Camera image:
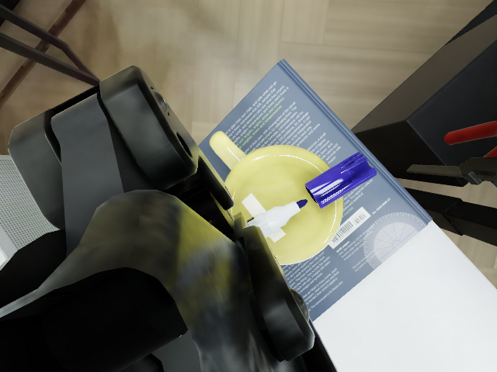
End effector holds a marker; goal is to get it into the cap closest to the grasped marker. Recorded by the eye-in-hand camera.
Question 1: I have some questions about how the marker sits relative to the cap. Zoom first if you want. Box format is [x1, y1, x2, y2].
[250, 150, 350, 250]
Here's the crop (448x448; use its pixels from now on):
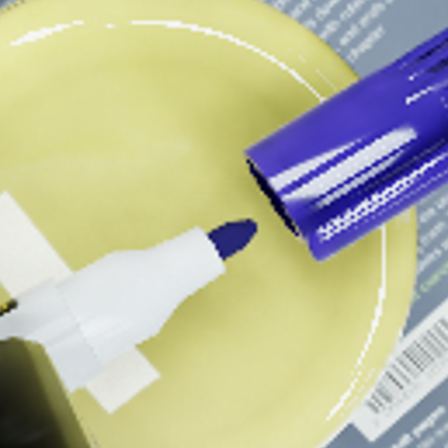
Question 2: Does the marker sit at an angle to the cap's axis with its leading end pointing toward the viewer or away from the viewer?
away
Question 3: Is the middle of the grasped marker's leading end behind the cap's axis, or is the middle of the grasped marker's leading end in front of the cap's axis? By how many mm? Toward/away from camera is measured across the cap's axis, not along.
Can't tell exactly from this view: probably between 23.0 mm in front and 2.0 mm in front. A closer look or another angle would help.
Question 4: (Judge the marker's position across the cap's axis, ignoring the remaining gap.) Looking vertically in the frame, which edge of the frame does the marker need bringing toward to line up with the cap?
The top edge
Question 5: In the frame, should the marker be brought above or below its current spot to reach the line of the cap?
Above
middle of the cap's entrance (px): (271, 197)
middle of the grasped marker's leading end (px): (257, 223)
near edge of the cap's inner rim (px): (275, 194)
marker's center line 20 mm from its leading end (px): (131, 293)
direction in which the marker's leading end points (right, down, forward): [0.87, -0.49, 0.02]
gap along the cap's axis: 4.0 mm
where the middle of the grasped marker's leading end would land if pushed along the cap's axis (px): (282, 207)
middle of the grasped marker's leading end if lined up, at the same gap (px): (247, 212)
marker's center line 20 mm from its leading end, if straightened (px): (133, 297)
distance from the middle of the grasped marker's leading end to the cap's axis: 5.1 mm
